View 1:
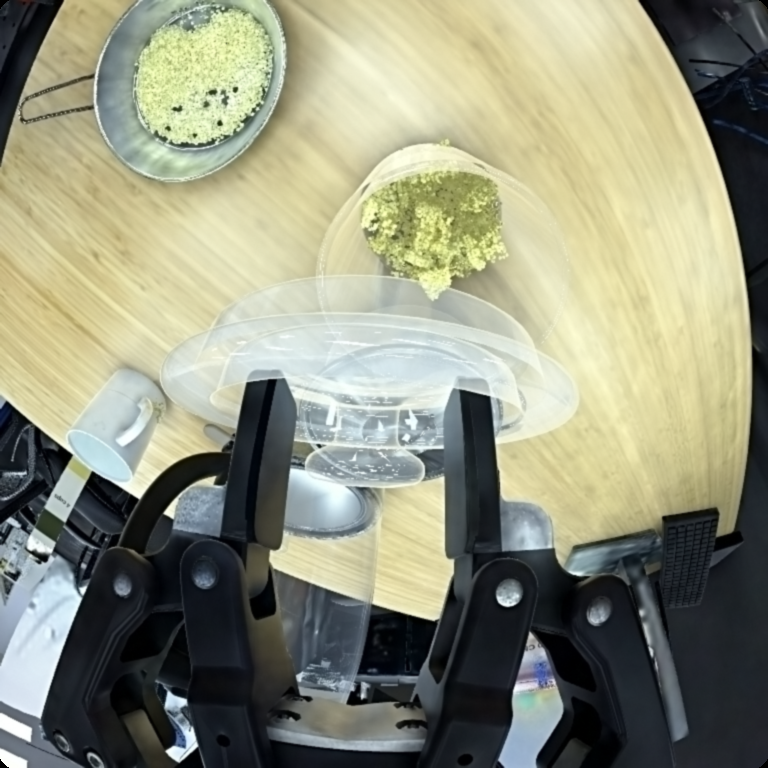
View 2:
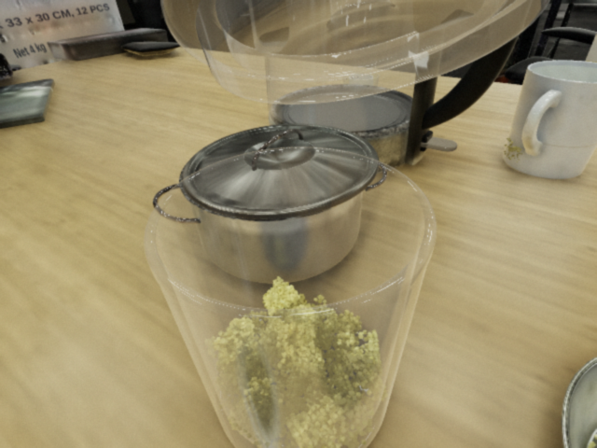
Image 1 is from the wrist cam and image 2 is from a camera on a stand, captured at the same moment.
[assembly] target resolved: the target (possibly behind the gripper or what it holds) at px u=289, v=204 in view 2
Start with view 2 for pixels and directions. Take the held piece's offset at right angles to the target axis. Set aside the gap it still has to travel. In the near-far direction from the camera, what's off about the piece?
It's too far from the camera.

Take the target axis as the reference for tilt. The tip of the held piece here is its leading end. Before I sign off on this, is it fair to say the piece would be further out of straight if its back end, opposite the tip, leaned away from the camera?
Yes

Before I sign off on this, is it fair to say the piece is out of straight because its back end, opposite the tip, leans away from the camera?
Yes

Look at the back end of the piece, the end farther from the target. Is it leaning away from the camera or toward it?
Away

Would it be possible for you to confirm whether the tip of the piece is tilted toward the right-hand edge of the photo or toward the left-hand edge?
It is tilted toward the right-hand edge.

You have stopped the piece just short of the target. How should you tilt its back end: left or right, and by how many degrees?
Right, 8°

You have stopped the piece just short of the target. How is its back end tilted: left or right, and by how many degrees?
Left, 8°

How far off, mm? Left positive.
-21 mm

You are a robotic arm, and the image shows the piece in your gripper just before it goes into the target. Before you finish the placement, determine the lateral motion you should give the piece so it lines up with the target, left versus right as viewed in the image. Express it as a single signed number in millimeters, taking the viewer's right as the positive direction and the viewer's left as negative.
-21 mm

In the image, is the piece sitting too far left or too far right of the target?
Right
